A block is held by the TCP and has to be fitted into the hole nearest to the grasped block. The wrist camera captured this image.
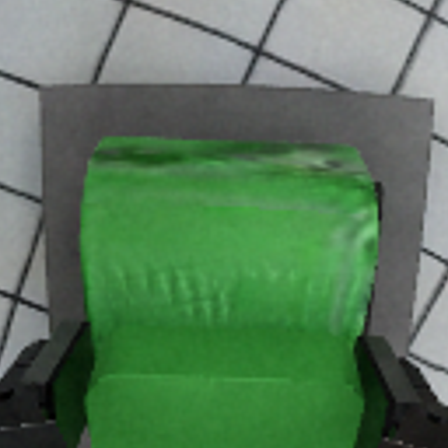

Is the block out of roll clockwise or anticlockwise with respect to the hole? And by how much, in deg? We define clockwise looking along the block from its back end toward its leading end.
clockwise, 0.4°
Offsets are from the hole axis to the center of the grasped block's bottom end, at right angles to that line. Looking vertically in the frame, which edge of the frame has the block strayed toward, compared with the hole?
The top edge
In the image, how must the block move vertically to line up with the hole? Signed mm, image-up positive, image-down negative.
-15 mm
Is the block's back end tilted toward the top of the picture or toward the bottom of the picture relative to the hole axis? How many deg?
down, 13.1°
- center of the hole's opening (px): [263, 286]
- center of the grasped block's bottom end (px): [223, 249]
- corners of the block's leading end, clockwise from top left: [99, 134], [356, 144], [328, 350], [112, 342]
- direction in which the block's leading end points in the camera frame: [0.04, -0.60, 0.80]
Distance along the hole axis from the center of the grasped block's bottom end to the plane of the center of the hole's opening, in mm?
Unclear from this far: about 9 to 30 mm. A closer look would help.
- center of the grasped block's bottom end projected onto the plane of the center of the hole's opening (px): [224, 236]
